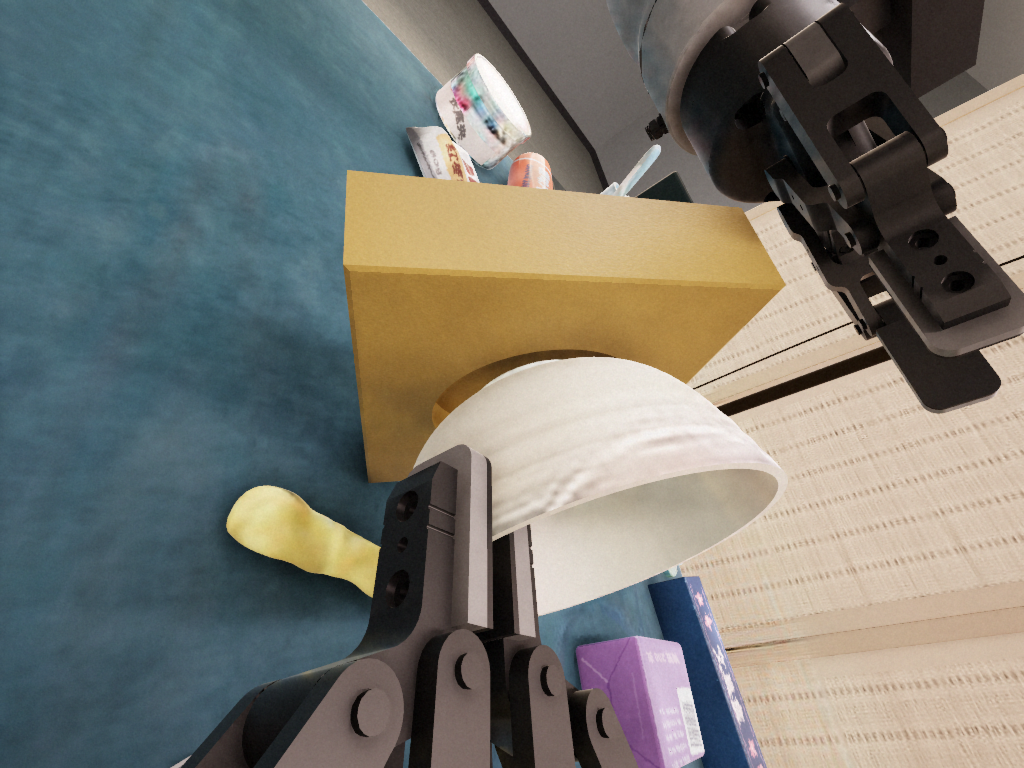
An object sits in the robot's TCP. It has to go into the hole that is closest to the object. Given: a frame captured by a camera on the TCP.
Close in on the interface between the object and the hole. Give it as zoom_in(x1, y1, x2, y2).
zoom_in(270, 120, 790, 640)
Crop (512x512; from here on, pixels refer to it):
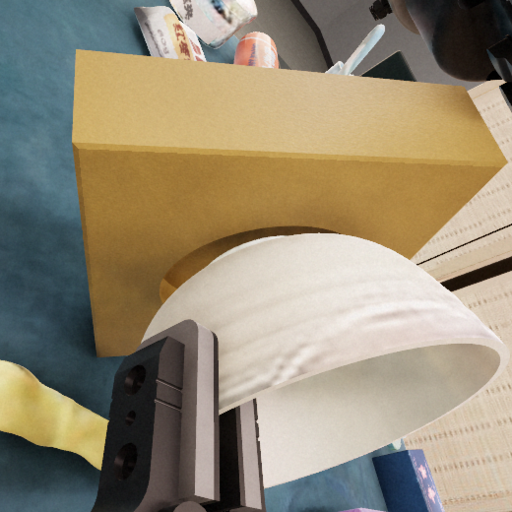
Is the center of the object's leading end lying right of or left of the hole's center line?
left
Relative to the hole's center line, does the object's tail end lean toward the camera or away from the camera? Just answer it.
toward
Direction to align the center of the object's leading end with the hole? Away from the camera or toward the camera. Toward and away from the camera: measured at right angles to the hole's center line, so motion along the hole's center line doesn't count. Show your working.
Leading end at (257, 280), hole at (262, 284)
Gap along the axis ≈ 6.6 mm
Pushed straight in, it lands at (255, 265)
Its miss has a component of 20.1 px toward the camera
Scale that way ≈ 1.15 px/mm
Offset = 20.1 / 1.15 = 17.5 mm
Answer: away
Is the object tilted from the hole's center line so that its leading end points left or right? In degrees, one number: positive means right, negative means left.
-8
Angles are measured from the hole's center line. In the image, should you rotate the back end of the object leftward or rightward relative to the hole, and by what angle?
Leftward, 8°
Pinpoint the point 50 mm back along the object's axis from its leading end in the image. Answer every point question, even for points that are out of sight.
(305, 407)
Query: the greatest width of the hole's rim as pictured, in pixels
207 px
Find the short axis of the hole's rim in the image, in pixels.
92 px
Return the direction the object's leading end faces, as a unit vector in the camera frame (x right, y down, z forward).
[-0.28, -0.78, 0.57]
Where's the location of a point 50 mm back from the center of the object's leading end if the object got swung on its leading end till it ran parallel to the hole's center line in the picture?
(283, 416)
